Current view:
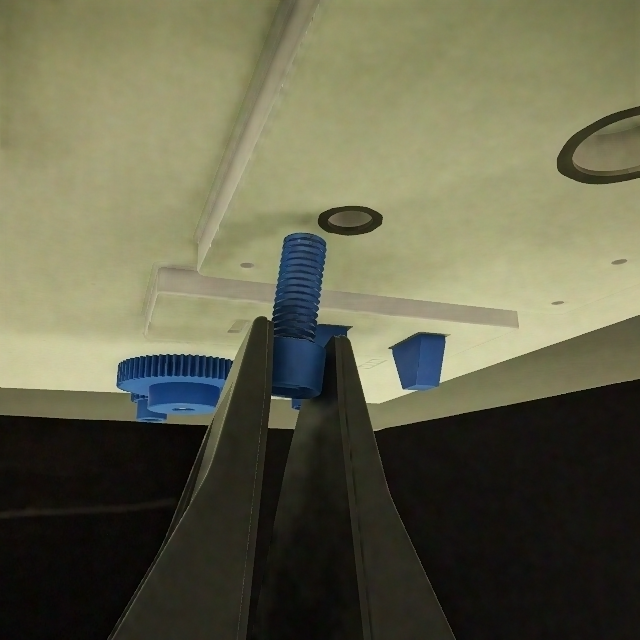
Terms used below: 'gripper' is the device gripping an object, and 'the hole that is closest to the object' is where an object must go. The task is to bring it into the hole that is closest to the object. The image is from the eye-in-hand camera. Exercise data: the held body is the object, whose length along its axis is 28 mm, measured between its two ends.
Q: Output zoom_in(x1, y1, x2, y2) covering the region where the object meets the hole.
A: zoom_in(180, 170, 440, 430)
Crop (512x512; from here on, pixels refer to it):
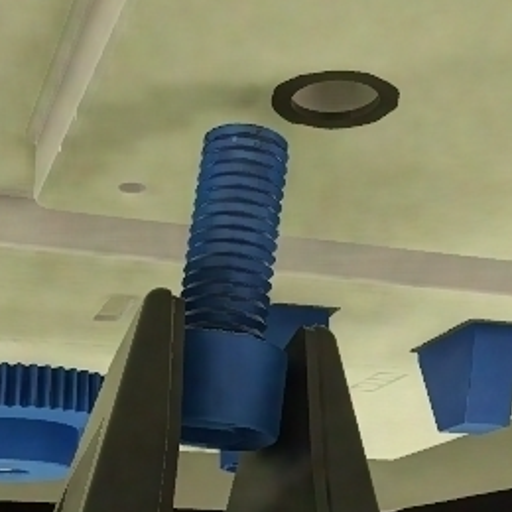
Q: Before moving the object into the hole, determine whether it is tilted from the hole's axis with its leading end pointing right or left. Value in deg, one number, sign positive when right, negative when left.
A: 7
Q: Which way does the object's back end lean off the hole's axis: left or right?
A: Left
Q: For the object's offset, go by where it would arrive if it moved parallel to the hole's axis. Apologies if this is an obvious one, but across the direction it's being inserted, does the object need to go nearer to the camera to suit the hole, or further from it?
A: further
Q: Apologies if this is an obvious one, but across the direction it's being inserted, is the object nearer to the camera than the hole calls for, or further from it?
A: nearer
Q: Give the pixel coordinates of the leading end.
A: (247, 142)
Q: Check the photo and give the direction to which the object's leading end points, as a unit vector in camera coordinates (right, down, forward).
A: [0.11, -0.94, 0.31]
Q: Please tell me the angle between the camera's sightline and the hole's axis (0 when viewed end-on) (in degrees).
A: 64 degrees
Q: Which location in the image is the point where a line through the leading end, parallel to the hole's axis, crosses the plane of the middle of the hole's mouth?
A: (246, 84)
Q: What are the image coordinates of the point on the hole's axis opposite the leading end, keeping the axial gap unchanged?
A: (337, 157)
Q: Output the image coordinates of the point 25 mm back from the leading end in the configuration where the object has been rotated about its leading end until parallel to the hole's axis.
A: (249, 401)
